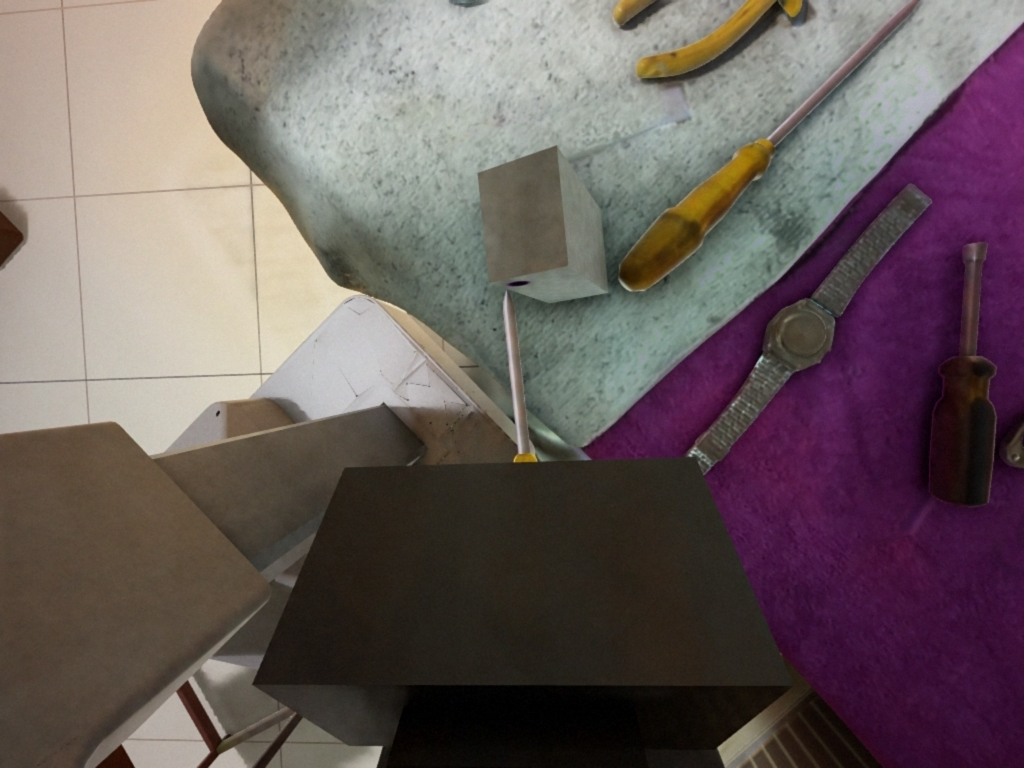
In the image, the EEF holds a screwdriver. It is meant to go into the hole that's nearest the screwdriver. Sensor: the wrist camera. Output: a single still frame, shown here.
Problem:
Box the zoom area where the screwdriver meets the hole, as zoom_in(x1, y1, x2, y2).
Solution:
zoom_in(440, 250, 540, 350)
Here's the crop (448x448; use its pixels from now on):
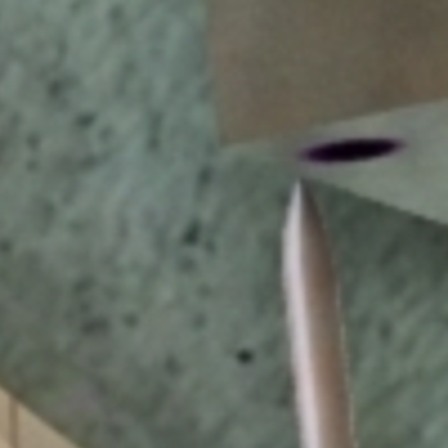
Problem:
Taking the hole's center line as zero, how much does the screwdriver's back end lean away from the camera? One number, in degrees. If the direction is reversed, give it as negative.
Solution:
-6
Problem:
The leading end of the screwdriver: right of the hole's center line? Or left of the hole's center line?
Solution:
left
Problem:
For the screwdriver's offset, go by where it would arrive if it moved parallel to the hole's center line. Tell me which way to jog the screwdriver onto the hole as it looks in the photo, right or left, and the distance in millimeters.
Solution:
Right, 5.2 millimeters
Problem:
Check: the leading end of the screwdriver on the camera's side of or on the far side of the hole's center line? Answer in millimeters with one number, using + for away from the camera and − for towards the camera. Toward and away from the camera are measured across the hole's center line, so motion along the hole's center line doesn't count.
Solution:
1.7
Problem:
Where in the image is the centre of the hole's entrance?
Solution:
(352, 151)
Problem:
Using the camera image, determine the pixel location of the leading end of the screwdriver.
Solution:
(299, 179)
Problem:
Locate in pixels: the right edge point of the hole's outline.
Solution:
(397, 146)
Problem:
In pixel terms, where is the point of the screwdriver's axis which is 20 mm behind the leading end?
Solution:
(321, 384)
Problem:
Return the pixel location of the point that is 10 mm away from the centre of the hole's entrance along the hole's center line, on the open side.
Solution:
(362, 256)
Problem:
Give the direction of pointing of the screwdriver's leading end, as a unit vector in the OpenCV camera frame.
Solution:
[-0.10, -0.99, 0.08]
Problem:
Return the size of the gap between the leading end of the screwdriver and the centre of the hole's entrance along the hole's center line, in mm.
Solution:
1.8 mm
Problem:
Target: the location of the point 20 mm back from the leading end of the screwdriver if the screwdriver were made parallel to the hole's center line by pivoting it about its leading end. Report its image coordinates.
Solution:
(321, 387)
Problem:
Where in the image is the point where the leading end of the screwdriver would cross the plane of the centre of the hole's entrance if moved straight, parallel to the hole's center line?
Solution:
(298, 160)
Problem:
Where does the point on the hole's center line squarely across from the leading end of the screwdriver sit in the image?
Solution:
(354, 170)
